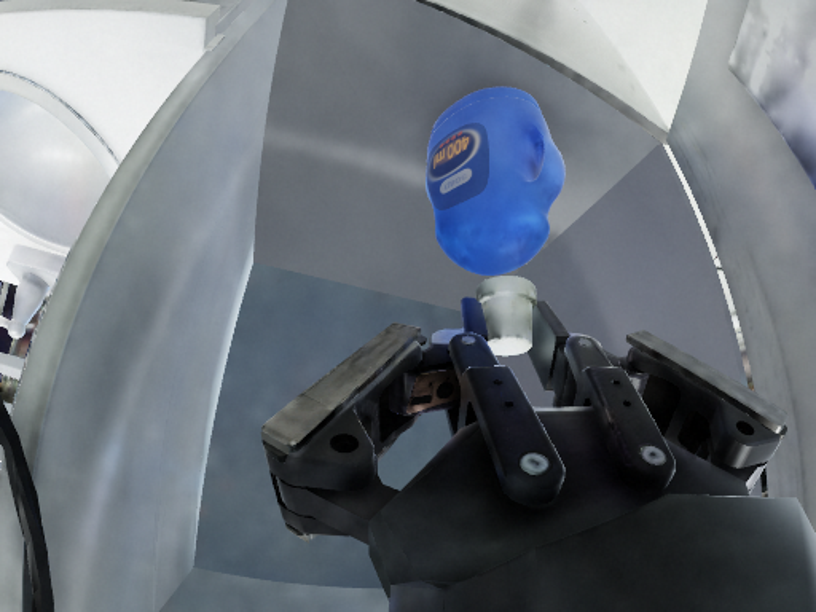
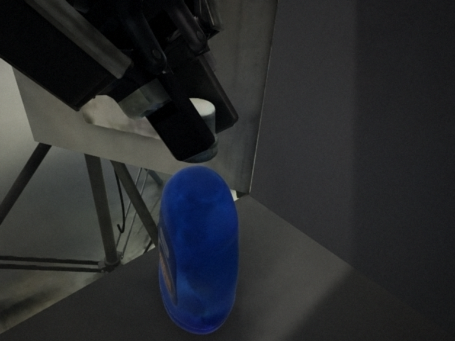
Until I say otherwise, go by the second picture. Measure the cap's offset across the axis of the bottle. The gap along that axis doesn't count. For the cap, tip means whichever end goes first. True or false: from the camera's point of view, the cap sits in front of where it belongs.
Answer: False
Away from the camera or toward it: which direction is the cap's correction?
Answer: Toward the camera.
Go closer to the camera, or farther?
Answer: Closer.
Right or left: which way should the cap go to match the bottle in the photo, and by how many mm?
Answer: Right, 3.3 mm
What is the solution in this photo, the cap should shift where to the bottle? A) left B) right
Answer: B
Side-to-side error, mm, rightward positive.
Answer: -3.3 mm
